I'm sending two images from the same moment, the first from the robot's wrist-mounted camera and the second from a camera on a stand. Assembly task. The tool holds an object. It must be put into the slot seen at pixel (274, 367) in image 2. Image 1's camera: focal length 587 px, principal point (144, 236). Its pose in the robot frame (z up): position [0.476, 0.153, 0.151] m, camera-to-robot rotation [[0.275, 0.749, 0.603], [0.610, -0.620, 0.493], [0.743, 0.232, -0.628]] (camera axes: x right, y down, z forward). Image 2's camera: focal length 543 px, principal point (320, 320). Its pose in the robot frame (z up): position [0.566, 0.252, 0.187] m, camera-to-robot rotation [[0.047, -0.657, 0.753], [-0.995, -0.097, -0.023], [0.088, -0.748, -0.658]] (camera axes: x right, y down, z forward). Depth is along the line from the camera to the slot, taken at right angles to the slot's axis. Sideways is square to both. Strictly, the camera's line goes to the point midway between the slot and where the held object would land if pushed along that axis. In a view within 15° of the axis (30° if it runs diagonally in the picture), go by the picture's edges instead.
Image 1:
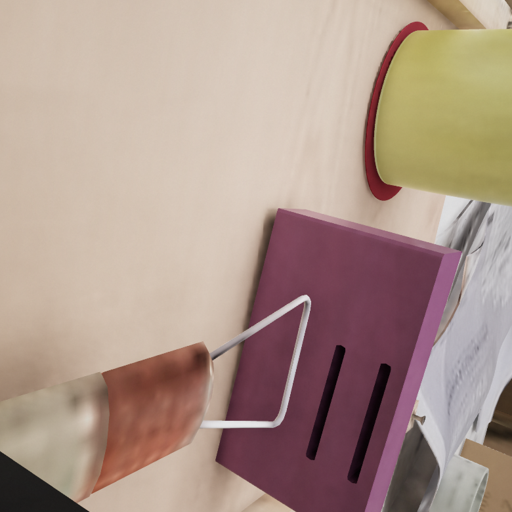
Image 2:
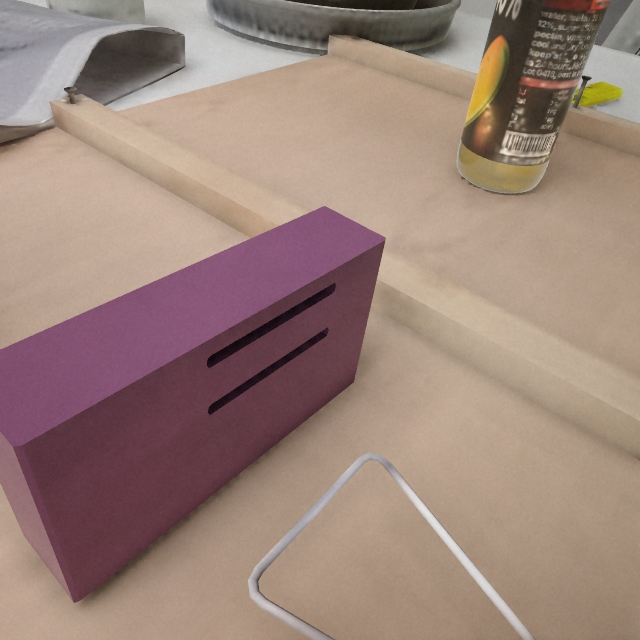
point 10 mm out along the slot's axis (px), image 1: (313, 410)
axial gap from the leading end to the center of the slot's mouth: 34.5 mm
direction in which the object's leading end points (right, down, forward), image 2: [-0.77, -0.48, 0.41]
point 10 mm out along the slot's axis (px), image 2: (301, 387)
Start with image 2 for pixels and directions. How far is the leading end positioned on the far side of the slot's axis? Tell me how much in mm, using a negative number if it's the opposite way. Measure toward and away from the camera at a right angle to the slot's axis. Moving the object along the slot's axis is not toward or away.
-12.1
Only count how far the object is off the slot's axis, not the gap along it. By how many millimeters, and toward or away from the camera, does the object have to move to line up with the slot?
12.1 mm away from the camera.
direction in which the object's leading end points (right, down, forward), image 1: [0.67, -0.05, 0.74]
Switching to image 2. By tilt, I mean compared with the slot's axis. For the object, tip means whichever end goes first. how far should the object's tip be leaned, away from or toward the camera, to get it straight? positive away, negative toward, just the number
+2.6°
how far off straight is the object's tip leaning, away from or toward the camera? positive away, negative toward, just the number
-2.6°
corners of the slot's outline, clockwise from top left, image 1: (336, 343), (346, 347), (314, 461), (305, 456)
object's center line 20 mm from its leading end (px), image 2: (388, 570)
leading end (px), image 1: (296, 359)
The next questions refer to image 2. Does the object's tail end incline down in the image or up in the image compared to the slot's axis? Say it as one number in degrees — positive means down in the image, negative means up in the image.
-1.6
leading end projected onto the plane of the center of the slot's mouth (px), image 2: (205, 415)
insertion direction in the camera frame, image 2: [-0.75, -0.49, 0.45]
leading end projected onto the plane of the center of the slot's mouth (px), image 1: (340, 342)
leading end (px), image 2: (310, 507)
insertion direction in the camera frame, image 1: [0.65, -0.01, 0.76]
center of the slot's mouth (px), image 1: (325, 403)
